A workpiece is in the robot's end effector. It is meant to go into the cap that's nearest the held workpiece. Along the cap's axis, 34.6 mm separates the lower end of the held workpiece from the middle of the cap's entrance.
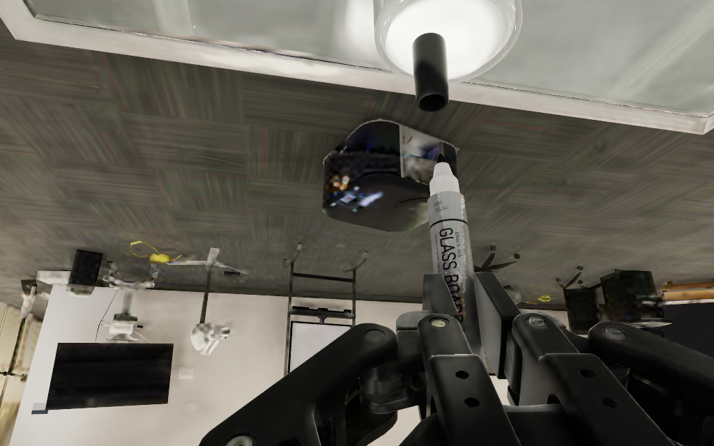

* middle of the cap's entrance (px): (432, 102)
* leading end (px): (440, 154)
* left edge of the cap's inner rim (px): (419, 104)
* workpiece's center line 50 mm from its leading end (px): (451, 255)
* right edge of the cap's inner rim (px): (446, 101)
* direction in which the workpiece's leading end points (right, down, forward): [-0.01, -0.89, 0.46]
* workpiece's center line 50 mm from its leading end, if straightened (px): (448, 259)
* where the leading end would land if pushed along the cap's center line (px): (435, 92)
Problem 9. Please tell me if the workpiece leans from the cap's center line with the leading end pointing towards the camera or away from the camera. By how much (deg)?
away, 4.9°
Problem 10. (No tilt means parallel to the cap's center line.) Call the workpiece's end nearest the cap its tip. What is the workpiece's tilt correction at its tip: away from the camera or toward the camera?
The tip needs 4.9° toward the camera.
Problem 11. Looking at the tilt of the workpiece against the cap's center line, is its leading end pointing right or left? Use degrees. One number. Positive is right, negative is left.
-1.8
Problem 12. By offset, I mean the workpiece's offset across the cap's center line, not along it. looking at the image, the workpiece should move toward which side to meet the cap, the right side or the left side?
the left side
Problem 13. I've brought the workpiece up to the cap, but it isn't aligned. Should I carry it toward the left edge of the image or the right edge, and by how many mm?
The left edge, 1.9 mm
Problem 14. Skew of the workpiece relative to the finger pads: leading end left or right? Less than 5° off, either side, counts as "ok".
ok
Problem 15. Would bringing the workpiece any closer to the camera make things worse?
Yes
